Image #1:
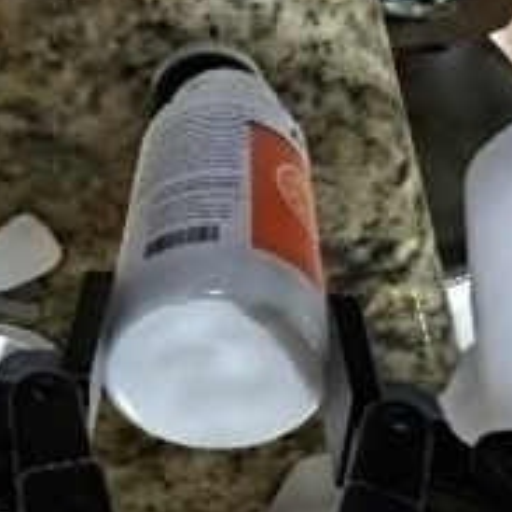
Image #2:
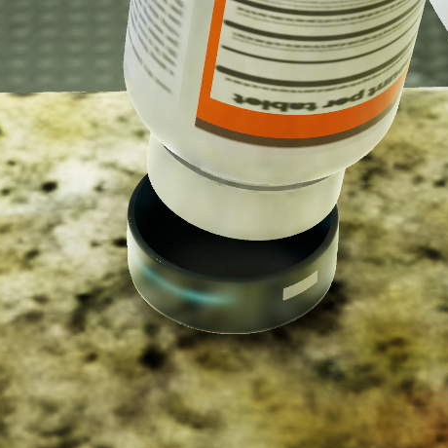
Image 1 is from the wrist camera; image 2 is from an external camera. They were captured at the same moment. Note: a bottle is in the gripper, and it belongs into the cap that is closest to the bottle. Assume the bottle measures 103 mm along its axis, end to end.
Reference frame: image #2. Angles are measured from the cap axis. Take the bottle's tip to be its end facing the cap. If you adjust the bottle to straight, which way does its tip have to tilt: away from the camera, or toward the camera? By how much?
Toward the camera, 3 degrees
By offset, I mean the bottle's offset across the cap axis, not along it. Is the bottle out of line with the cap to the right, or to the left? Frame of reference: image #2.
right
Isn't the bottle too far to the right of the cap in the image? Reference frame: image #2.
Yes
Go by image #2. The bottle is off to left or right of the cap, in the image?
Right
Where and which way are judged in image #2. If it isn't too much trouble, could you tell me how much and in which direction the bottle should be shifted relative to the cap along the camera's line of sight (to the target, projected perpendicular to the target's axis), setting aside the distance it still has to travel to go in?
5 mm toward the camera
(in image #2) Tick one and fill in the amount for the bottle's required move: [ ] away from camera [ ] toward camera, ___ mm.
Toward camera, 5 mm
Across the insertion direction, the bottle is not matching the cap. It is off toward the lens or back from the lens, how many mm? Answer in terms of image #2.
Back from the lens, 5 mm.
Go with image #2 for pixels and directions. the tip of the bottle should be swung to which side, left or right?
right
